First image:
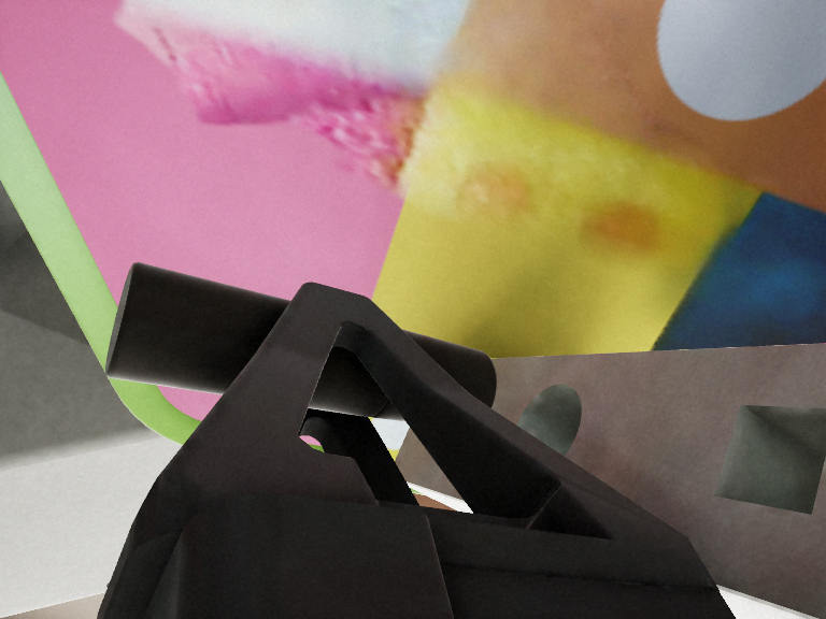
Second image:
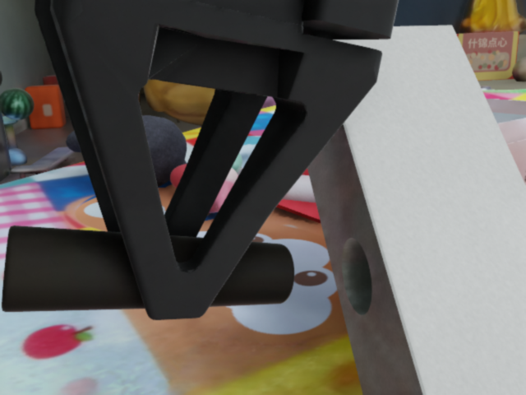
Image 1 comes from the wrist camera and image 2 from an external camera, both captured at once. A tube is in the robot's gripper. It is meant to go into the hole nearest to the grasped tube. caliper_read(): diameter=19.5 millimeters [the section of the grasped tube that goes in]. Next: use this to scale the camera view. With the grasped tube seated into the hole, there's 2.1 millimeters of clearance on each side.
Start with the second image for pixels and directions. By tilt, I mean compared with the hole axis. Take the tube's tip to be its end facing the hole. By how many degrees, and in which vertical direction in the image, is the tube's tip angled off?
7° down
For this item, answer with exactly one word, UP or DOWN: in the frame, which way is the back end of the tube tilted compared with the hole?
UP
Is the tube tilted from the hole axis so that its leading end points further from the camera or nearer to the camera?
further
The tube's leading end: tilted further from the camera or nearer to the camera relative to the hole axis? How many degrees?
further, 15°
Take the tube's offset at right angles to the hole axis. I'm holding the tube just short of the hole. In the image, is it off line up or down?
up
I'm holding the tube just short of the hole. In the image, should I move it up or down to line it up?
down
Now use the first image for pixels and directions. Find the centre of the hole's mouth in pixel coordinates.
(545, 428)
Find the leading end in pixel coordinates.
(474, 390)
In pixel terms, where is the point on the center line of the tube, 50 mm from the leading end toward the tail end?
(256, 346)
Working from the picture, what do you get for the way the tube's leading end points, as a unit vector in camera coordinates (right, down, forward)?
[0.87, 0.22, 0.44]
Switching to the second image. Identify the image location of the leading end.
(281, 273)
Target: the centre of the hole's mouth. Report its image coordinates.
(355, 276)
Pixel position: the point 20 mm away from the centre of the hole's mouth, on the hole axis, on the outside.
(294, 284)
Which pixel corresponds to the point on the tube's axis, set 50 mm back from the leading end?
(111, 270)
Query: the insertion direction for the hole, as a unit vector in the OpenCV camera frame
[0.98, -0.09, 0.20]
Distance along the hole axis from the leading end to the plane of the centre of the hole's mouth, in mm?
24 mm
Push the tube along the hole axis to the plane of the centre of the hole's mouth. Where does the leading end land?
(354, 264)
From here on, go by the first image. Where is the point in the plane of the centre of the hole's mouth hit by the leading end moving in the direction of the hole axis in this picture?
(551, 434)
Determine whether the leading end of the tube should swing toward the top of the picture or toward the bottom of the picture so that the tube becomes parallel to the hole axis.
down
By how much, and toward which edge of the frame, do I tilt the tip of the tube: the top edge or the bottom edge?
15° toward the bottom edge
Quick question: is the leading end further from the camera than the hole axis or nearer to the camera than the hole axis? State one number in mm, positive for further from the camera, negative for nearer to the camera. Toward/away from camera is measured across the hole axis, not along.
-4
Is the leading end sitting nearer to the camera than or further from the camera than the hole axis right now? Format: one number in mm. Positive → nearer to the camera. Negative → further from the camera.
4
